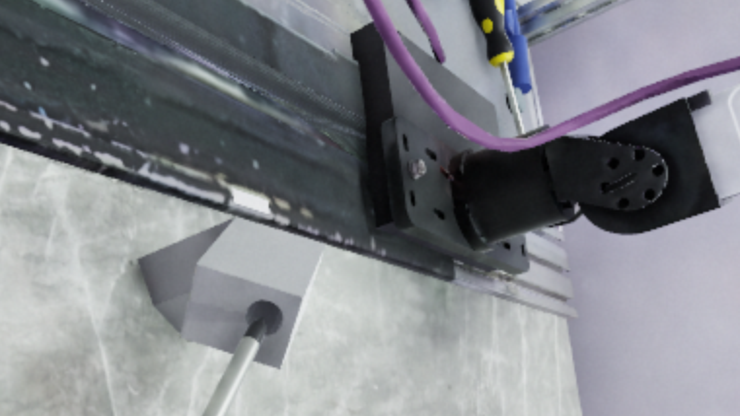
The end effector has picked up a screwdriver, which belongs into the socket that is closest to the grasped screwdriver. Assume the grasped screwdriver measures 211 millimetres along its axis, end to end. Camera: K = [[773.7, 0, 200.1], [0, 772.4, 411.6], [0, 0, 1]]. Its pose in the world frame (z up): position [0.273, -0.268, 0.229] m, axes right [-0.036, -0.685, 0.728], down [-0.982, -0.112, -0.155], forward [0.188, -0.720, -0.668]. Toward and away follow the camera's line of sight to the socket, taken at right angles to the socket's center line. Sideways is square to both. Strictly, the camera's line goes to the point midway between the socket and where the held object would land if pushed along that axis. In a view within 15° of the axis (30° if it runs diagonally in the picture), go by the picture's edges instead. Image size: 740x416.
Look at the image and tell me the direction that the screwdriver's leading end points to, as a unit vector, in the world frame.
[0.76, -0.64, -0.11]

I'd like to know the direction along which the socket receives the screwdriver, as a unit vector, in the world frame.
[0.61, -0.73, -0.31]

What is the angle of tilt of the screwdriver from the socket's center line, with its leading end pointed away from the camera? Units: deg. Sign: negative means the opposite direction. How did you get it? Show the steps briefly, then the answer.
Leading end at (262, 318)
30 mm back along its center line: (233, 377)
If it were straight, that would be at (242, 357)
The difference has a component of 24.0 px away from the camera
At about 3.11 px/mm, that's 24.0 / 3.11 = 7.7 mm
Its back end leans asin(7.7 / 30) = 15° that way, so its leading end points towards the camera
=> -15
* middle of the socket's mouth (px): (264, 317)
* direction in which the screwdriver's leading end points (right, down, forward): [0.33, -0.65, 0.68]
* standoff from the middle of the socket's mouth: 0.8 mm
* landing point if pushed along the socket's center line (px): (263, 317)
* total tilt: 15°
